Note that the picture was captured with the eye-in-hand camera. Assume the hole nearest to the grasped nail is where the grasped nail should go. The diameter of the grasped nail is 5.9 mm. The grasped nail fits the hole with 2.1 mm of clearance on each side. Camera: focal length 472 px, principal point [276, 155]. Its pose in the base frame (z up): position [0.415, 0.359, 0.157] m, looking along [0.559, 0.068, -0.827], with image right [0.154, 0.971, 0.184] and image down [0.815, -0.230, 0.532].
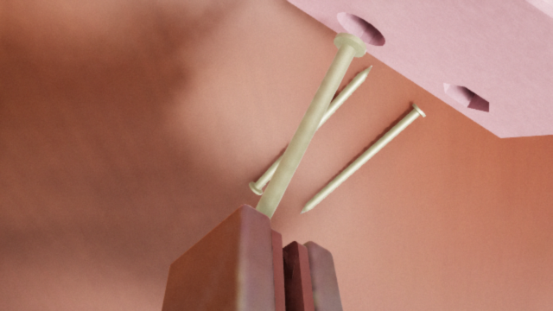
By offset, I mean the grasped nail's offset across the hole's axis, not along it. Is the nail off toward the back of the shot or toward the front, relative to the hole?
Toward the front
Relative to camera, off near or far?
Near
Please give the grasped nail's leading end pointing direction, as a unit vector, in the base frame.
[-0.53, 0.66, -0.54]
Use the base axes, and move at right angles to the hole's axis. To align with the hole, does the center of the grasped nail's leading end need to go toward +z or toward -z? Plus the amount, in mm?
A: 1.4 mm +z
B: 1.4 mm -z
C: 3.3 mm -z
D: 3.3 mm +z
B
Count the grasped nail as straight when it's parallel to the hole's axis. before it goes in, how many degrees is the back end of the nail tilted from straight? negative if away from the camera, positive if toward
+10.0°
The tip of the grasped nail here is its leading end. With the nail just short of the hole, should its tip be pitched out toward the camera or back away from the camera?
Out toward the camera
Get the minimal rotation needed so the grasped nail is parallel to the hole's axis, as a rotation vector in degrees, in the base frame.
[8, 7, 1]
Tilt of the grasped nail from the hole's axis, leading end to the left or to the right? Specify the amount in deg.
Left, 4.5°
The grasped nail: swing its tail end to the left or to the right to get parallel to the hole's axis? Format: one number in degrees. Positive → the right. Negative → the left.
-4.5
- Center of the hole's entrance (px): [360, 29]
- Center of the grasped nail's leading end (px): [351, 43]
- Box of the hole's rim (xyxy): [336, 12, 385, 46]
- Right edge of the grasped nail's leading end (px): [366, 51]
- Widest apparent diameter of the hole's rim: 56 px
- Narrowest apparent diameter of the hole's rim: 19 px
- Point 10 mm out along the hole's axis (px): [331, 76]
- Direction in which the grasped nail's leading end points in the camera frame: [0.46, -0.87, 0.20]
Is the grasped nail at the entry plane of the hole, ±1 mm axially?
No
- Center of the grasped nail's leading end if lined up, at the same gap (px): [350, 46]
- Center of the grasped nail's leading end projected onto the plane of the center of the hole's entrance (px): [361, 26]
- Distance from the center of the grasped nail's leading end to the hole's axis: 1.9 mm
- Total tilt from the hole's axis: 10.9°
